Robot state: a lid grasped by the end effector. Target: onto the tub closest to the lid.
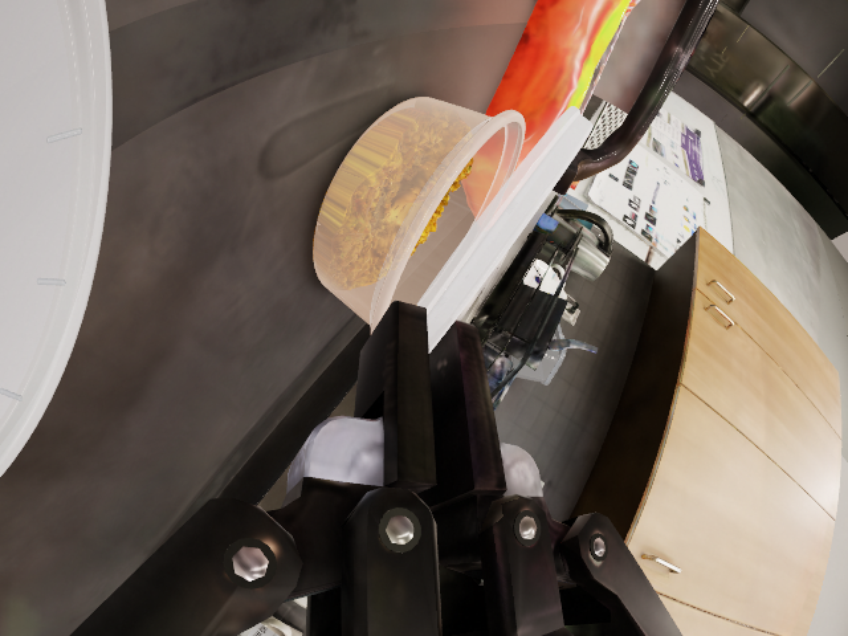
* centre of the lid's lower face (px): (473, 249)
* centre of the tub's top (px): (460, 239)
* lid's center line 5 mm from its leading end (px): (484, 257)
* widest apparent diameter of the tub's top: 275 px
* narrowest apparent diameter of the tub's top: 58 px
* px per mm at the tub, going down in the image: 2.3
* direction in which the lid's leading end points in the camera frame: [-0.80, -0.60, 0.04]
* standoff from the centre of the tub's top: 10.9 mm
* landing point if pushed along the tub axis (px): (447, 233)
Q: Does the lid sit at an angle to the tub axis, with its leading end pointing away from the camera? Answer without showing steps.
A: no
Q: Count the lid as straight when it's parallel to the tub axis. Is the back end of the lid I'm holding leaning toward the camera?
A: No.
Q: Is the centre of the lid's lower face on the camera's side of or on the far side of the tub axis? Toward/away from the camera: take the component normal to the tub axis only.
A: camera's side
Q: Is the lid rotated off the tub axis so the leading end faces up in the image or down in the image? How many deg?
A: up, 5 degrees
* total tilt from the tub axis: 8 degrees
